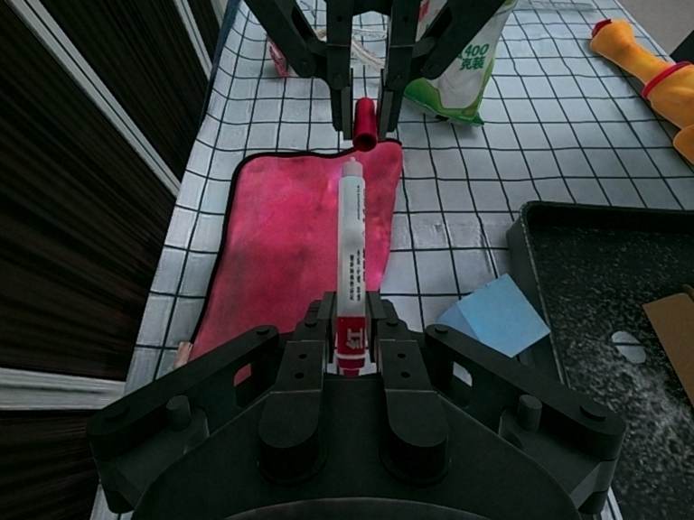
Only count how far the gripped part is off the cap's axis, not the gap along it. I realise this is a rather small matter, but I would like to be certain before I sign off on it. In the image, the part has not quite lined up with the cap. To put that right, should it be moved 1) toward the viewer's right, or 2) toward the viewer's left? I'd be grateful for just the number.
1
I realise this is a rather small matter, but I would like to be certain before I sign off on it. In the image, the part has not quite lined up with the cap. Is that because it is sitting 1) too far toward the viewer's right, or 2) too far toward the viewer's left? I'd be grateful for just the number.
2
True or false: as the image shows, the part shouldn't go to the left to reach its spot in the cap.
True
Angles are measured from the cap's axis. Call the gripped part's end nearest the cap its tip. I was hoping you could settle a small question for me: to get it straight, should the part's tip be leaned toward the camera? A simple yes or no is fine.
No
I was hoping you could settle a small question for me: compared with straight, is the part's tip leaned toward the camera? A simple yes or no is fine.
Yes
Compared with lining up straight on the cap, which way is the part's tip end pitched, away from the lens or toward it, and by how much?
Toward the lens, 16°
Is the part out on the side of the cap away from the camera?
No
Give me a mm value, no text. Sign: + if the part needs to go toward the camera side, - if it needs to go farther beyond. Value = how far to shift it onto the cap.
-8.6
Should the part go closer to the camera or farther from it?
Farther
